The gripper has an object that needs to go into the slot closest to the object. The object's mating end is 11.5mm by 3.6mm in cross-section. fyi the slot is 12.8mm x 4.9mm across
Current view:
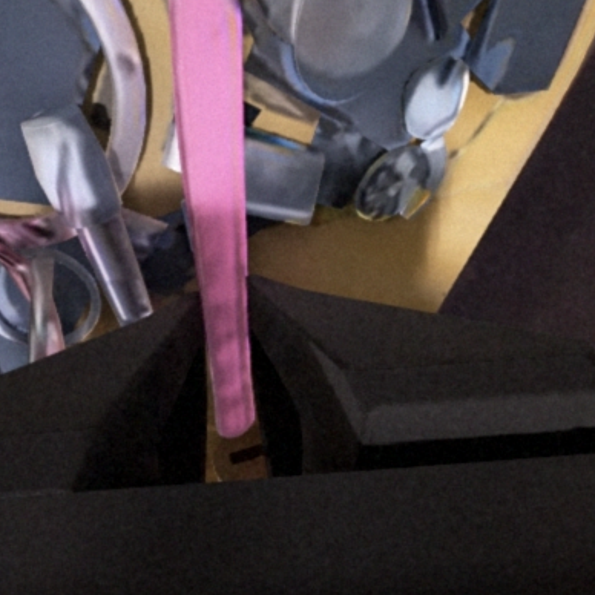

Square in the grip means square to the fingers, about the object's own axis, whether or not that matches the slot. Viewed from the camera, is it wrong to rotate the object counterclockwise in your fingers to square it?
Yes
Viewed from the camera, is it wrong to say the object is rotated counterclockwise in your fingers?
No
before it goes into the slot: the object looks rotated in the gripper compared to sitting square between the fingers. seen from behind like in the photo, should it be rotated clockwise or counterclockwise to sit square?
clockwise
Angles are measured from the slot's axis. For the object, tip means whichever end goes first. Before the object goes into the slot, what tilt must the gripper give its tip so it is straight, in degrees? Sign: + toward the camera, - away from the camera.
+4°
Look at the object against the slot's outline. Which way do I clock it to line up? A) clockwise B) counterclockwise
A
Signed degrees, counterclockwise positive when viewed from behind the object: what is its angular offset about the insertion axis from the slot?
+13
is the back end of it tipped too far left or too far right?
right
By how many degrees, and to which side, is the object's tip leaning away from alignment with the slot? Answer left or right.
11 degrees, left
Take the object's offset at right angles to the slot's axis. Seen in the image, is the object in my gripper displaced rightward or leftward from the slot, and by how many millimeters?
Leftward, 1.8 mm
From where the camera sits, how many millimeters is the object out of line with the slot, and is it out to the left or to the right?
1.8 mm, to the left
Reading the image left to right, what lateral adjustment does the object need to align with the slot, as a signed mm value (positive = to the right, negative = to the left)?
+1.8 mm
